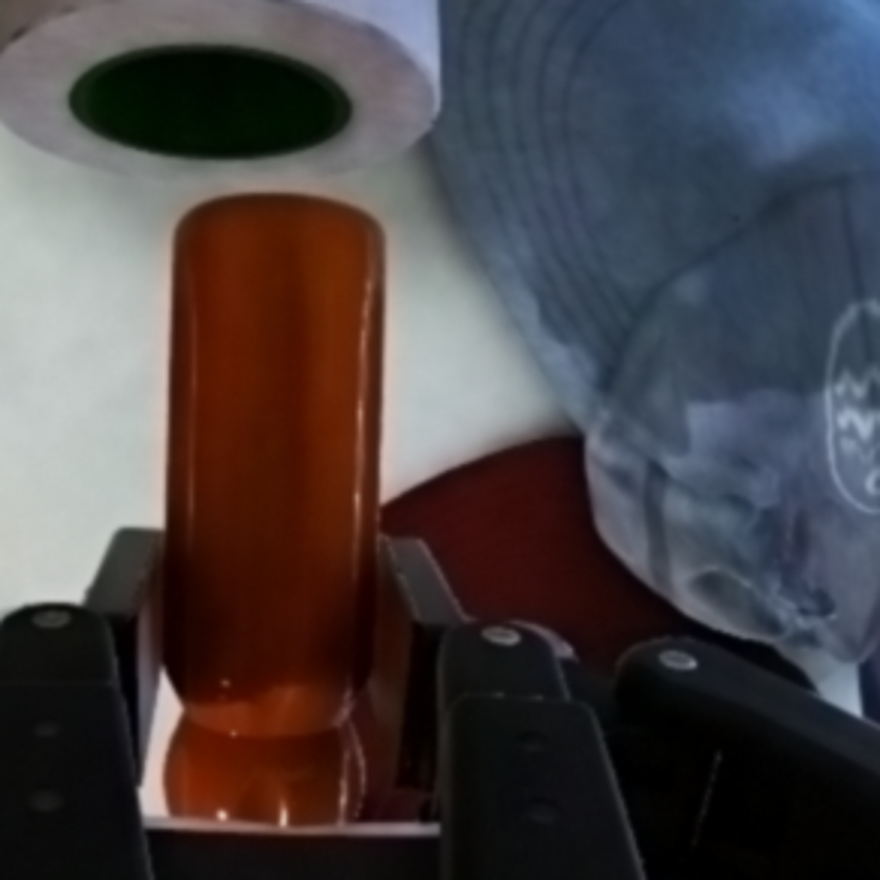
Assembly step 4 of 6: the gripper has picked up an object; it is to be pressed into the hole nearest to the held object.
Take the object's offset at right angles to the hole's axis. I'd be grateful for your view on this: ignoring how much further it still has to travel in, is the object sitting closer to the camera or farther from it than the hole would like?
farther
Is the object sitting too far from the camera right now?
Yes
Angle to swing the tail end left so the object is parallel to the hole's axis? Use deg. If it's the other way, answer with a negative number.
0.6
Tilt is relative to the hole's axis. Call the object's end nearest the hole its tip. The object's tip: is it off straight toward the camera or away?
Toward, by 6.1°.
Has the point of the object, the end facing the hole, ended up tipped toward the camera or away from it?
Toward the camera
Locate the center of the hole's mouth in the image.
[209, 109]
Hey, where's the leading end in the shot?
[280, 210]
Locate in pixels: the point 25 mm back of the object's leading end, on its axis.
[275, 388]
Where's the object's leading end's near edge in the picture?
[285, 187]
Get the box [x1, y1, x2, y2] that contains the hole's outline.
[83, 51, 336, 155]
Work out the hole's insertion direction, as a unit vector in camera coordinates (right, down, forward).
[0.04, -1.00, 0.01]
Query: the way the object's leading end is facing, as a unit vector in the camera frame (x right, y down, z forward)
[0.03, -0.99, -0.10]
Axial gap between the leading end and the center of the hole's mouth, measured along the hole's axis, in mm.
13.5 mm
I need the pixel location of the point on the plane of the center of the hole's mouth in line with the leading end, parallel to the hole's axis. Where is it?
[283, 122]
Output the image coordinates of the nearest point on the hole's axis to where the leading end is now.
[205, 199]
